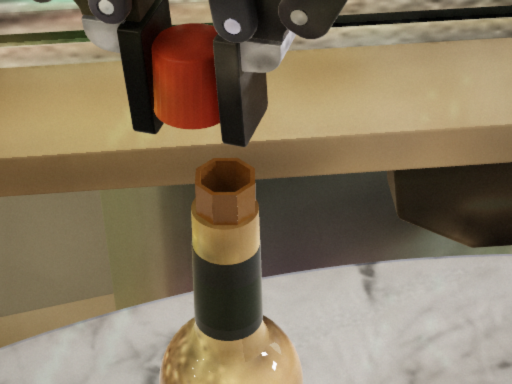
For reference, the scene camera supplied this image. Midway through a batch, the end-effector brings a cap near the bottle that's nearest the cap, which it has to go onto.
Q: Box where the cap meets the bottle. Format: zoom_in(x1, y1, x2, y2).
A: zoom_in(80, 0, 340, 260)
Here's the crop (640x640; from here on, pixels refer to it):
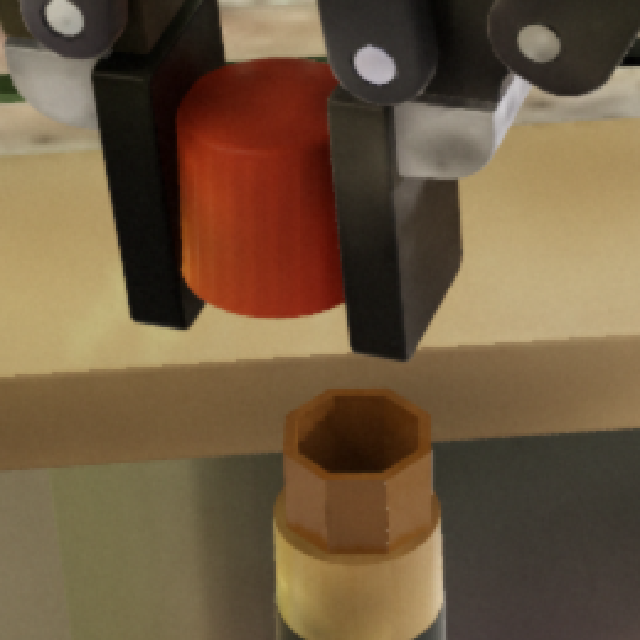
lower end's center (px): (278, 265)
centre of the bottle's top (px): (356, 433)
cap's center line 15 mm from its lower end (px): (272, 154)
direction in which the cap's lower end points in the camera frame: [0.02, 0.80, 0.60]
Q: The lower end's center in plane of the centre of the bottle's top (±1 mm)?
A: no
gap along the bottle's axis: 20 mm
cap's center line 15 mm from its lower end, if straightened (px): (272, 158)
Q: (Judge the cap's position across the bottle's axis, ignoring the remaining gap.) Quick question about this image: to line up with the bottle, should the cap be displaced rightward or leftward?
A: It should be displaced rightward.
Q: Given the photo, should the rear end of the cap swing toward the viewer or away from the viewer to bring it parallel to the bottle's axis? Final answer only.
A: toward
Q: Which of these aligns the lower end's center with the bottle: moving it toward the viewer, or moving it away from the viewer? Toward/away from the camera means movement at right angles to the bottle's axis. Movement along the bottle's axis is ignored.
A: toward
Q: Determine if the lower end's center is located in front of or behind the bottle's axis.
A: behind
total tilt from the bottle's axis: 3 deg
